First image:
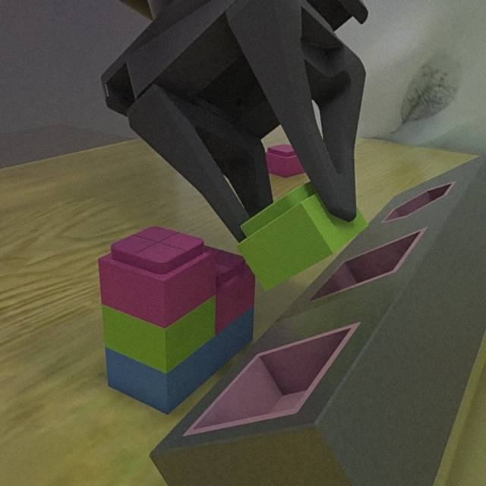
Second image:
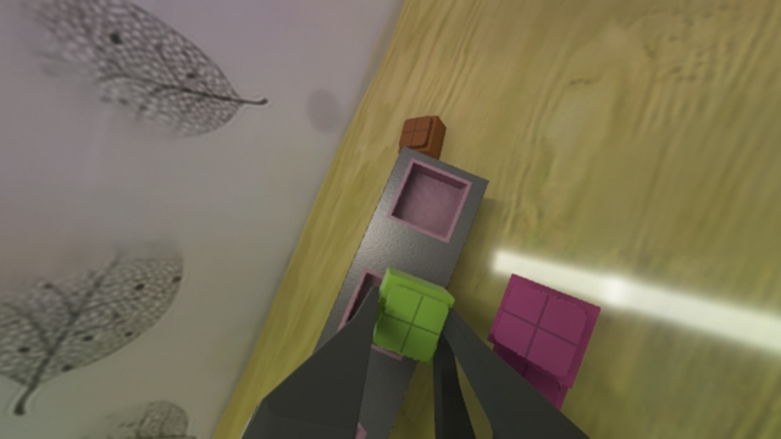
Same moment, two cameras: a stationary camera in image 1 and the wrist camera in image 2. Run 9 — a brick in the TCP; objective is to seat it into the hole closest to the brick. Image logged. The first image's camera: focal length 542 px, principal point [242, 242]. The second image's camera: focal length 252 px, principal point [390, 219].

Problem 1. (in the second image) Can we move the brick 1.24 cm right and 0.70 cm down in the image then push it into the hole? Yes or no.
No. That move goes the wrong way. Tilt the brick's back end 3.1 degrees left and 5.7 degrees up in the image, pivoting on its leading end. Move the brick 1.24 cm left and 0.70 cm down in the image. Then push it straight in.
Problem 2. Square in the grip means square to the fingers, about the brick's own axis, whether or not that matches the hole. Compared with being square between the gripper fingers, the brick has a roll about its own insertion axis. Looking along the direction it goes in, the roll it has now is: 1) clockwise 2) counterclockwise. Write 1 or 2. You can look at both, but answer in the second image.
1
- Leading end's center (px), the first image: [317, 258]
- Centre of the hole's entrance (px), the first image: [365, 265]
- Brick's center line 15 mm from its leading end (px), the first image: [295, 222]
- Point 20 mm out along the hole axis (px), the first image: [338, 218]
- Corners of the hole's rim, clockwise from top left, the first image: [344, 262], [421, 230], [392, 270], [308, 301]
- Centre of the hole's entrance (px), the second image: [382, 313]
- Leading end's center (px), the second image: [405, 305]
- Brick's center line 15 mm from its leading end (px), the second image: [408, 316]
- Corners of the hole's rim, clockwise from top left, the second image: [366, 272], [422, 296], [398, 355], [341, 330]
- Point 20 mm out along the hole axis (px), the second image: [380, 324]
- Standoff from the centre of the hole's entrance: 1.20 cm
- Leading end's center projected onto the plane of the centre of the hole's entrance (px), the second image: [404, 300]
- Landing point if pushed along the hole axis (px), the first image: [334, 286]
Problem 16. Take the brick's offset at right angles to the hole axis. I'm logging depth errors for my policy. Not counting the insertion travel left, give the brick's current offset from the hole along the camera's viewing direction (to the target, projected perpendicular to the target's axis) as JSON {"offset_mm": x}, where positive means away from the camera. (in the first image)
{"offset_mm": -5.1}
